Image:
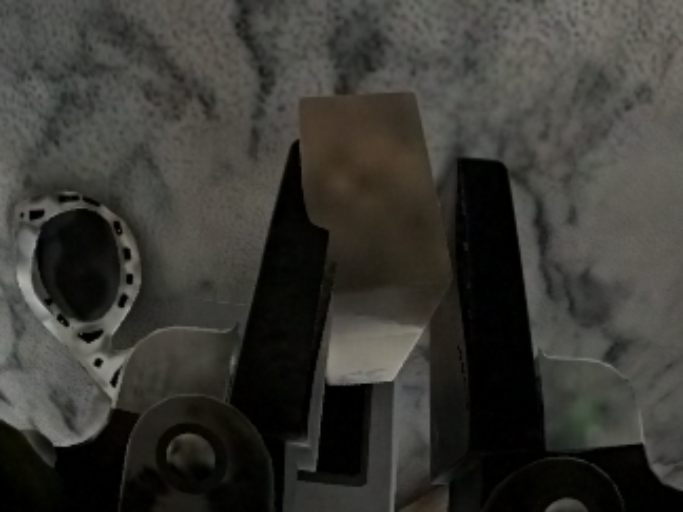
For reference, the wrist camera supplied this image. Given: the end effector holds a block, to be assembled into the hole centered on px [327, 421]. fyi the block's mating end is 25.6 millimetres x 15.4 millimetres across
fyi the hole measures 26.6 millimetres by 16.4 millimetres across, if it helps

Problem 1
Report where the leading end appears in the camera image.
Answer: (354, 332)
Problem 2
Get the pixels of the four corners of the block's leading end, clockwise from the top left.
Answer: (316, 284), (379, 279), (394, 380), (327, 387)
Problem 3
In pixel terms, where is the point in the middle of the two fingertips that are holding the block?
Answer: (391, 194)
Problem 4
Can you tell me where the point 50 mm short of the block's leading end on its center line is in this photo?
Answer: (352, 265)
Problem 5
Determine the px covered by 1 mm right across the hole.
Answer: 4.2
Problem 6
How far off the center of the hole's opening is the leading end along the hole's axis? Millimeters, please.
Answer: 15 mm
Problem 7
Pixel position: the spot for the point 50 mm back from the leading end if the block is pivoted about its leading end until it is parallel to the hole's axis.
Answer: (333, 203)
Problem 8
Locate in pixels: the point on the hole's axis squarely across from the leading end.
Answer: (320, 404)
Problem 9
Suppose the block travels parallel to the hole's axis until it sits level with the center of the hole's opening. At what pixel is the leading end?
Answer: (358, 355)
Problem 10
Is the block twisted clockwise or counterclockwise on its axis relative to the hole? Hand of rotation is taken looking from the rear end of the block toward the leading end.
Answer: counterclockwise
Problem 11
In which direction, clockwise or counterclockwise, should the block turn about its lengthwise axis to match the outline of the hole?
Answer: clockwise
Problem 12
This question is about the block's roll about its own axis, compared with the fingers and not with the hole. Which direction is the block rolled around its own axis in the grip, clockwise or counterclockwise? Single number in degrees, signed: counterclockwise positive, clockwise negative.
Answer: 11.8
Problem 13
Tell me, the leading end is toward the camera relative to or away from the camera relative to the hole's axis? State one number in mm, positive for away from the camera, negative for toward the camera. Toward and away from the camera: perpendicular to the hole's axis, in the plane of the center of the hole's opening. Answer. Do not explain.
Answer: 16
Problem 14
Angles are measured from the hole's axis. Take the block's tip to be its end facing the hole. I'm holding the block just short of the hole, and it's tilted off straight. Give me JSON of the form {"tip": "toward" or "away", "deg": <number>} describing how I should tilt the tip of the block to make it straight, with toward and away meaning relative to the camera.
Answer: {"tip": "toward", "deg": 13.1}
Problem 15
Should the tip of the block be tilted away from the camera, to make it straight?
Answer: No
